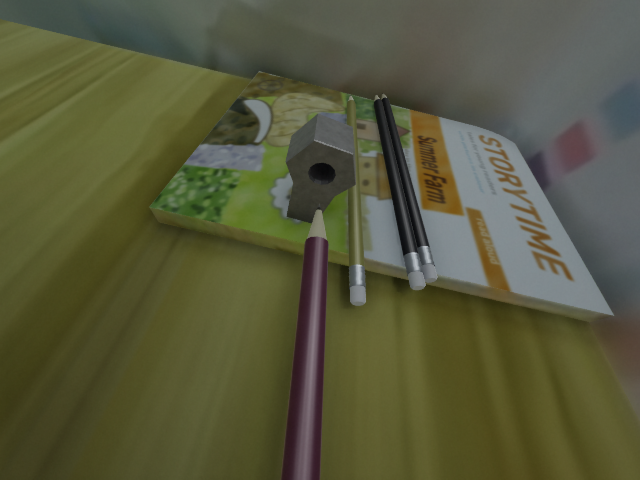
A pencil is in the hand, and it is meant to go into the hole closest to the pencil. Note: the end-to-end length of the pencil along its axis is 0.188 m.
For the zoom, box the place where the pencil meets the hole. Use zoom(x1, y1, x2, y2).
zoom(240, 120, 420, 300)
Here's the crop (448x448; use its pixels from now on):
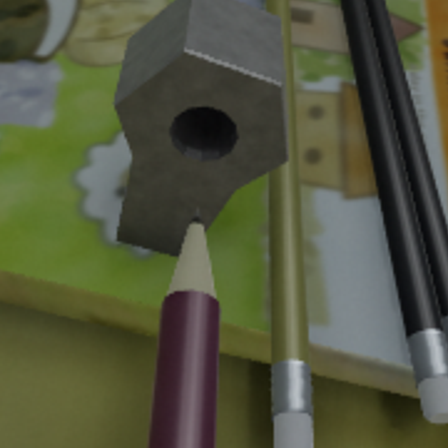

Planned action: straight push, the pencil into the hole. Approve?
Not yet. Shift the pencil 4 mm farther from the camera. Then push it straight in.
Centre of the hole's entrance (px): x=203, y=135
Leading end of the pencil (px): x=197, y=206
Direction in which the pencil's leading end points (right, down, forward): [0.05, -0.83, 0.56]
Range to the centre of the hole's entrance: 10.2 cm
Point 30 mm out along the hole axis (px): x=189, y=280
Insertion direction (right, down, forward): [0.07, -0.82, 0.57]
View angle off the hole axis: 39.8 degrees
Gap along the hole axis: 20 mm
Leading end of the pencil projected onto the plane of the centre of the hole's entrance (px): x=206, y=116
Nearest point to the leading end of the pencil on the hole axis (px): x=195, y=223
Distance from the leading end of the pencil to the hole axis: 4 mm
